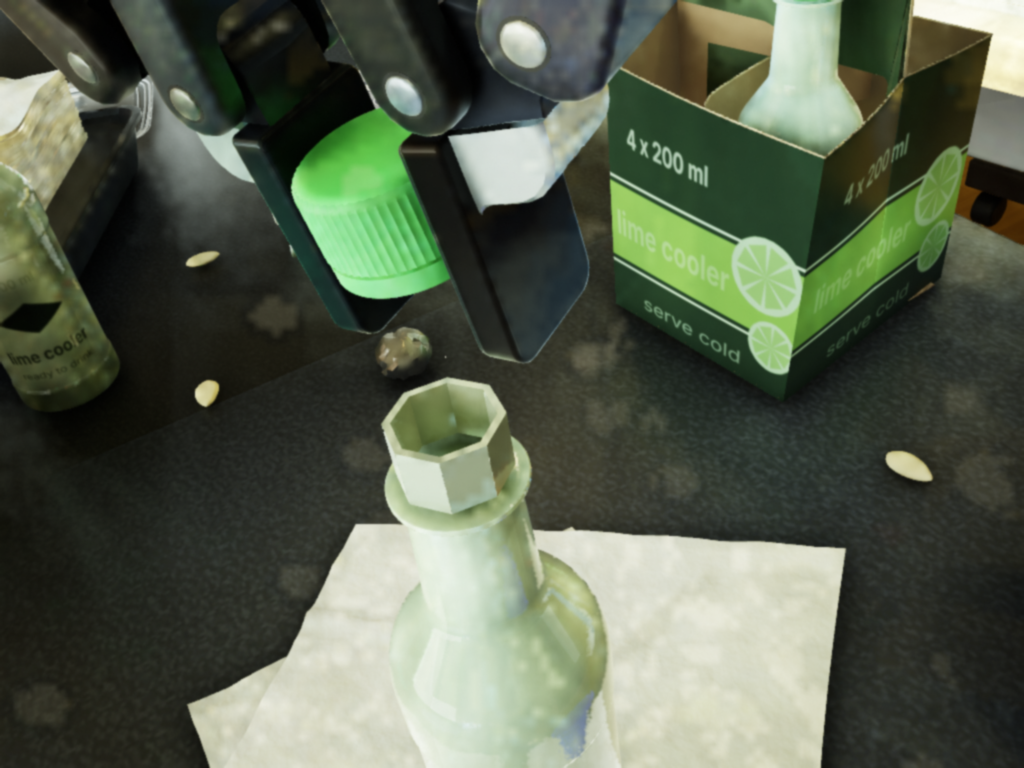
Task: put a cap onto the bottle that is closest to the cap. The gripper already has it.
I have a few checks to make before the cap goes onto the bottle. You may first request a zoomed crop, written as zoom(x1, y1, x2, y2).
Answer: zoom(130, 10, 720, 600)
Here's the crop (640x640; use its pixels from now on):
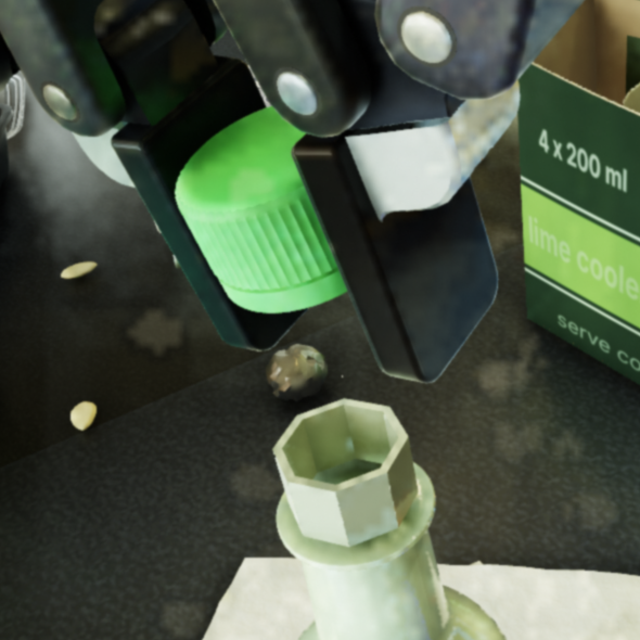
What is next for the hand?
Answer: Tilt the cap's tail end 12° right, pivoting on its lower end. Shift the cap 0.2 cm left and 0.1 cm toward the camera. Then push it straight on.
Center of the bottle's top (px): (339, 442)
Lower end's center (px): (313, 249)
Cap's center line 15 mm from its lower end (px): (268, 153)
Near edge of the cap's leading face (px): (326, 302)
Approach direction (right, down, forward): [0.12, 0.75, 0.65]
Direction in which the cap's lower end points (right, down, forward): [0.31, 0.69, 0.65]
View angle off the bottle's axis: 48°
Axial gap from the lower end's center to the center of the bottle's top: 3.4 cm
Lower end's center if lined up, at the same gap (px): (297, 257)
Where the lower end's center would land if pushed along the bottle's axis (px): (353, 434)
